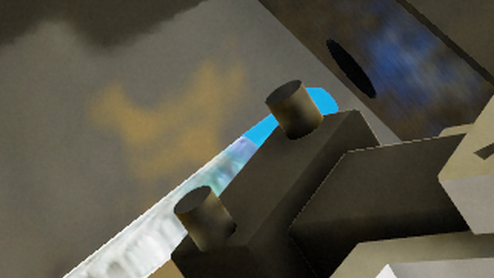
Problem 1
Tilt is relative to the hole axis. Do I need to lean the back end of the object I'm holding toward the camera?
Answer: No.

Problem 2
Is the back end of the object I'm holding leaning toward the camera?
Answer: Yes.

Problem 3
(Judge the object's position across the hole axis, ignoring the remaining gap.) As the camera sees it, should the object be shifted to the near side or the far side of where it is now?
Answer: the far side

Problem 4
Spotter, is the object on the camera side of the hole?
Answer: Yes

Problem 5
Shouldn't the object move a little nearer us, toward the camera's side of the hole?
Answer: No

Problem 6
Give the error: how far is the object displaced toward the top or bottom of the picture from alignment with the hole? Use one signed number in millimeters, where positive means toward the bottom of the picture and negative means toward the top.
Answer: +1.6 mm

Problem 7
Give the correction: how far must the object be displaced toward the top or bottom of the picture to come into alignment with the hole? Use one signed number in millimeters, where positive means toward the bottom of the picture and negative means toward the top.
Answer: -1.6 mm

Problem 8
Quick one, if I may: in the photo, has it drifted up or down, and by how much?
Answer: Down, 1.6 mm
